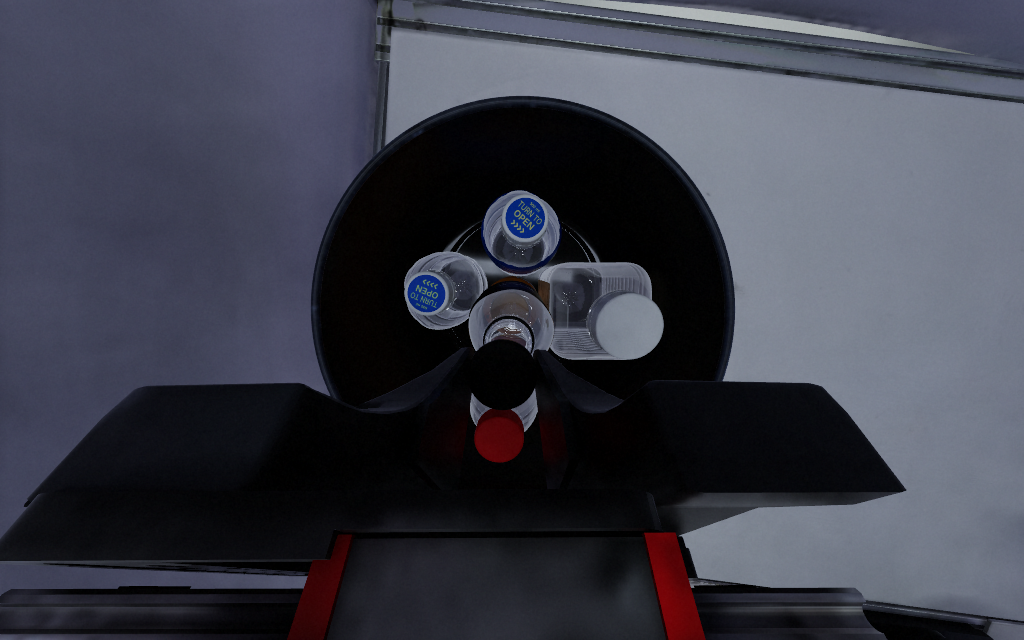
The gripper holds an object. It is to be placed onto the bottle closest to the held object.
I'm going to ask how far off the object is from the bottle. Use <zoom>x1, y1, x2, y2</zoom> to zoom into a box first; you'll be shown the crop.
<zoom>450, 290, 600, 440</zoom>
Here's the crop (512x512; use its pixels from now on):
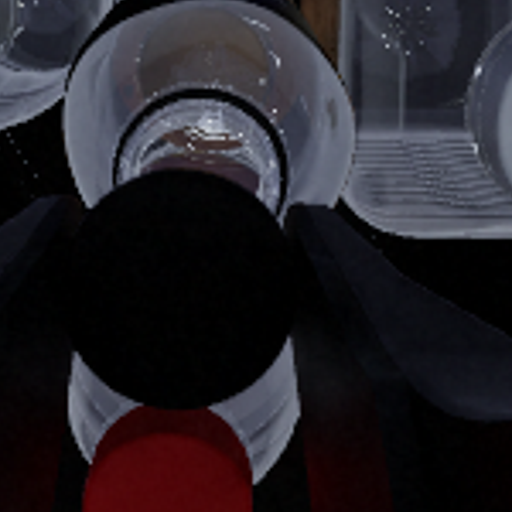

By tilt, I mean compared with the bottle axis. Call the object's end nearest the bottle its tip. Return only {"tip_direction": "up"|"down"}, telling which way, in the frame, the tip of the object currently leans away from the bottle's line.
{"tip_direction": "down"}

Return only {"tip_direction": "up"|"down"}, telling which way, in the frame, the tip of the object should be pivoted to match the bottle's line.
{"tip_direction": "up"}

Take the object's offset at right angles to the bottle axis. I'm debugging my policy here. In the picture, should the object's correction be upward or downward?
Upward

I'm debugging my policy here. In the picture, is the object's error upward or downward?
Downward

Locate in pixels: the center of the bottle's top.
(197, 191)

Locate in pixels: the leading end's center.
(181, 280)

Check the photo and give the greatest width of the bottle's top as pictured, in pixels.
152

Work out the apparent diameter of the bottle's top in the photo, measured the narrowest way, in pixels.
146

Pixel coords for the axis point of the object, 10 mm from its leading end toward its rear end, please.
(179, 288)

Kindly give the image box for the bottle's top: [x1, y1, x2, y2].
[121, 116, 273, 264]

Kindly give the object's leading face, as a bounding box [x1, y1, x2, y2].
[68, 166, 294, 394]

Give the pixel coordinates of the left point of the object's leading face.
(68, 279)

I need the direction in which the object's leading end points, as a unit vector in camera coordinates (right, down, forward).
[0.00, 0.06, 1.00]

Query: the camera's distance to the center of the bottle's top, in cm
17.3 cm

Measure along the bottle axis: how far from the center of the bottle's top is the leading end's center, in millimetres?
Hard to tell when looking along the axis: probably 22 to 41 mm. A look from the side would settle it.

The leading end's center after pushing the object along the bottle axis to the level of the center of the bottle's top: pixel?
(192, 217)

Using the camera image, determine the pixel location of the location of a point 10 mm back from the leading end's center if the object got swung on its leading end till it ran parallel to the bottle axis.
(176, 305)

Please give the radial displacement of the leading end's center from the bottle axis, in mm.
4
